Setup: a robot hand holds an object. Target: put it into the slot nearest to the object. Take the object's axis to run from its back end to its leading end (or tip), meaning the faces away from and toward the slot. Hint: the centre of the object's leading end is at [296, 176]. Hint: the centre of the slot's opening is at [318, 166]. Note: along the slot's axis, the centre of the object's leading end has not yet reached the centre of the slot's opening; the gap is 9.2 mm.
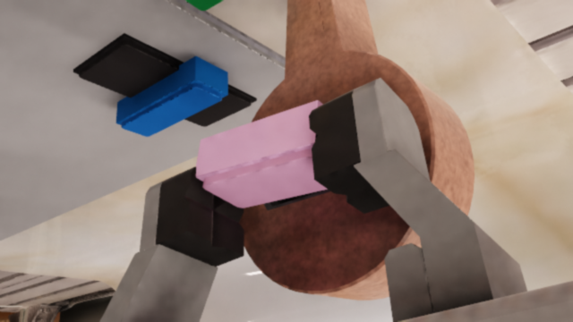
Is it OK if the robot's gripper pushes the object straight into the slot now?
Not yet. Swing the object's back end 10° toward the bottom of the picture, pivoting on its leading end. Roll it 2° anticlockwise, as seen from its back end. Move the object 4 mm toward the top of the picture and 3 mm further from the camera. Then guide it straight in.
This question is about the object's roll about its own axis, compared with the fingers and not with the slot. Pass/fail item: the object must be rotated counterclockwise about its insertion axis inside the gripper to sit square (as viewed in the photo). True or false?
True
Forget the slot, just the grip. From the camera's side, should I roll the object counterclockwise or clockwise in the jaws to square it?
counterclockwise
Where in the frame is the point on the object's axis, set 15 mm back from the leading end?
[254, 147]
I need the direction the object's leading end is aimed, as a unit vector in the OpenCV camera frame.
[0.60, 0.42, 0.69]
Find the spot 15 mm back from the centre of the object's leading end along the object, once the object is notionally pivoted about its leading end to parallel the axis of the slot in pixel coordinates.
[249, 158]
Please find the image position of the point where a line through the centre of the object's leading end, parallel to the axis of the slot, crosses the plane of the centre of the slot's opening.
[321, 185]
